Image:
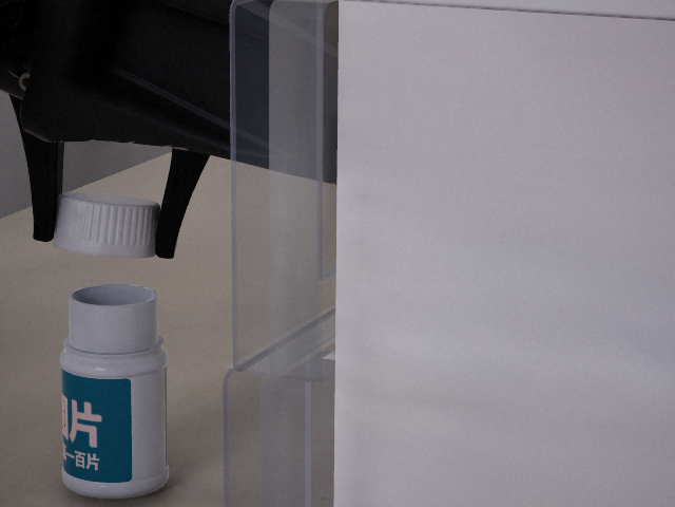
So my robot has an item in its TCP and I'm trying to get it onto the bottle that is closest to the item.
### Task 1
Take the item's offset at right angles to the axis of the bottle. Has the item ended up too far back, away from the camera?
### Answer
Yes

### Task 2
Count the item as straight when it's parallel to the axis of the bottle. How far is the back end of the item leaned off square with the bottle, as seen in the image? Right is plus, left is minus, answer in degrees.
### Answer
6°

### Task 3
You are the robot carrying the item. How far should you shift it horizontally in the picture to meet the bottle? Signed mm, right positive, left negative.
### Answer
+2.7 mm

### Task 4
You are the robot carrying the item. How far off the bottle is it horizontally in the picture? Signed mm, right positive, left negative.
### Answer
-2.7 mm

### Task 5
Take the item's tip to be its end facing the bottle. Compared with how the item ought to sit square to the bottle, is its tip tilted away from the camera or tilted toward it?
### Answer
Toward it

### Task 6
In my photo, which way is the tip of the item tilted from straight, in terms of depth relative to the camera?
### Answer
Toward the camera

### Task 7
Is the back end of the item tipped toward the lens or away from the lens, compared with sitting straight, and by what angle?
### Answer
Away from the lens, 6°
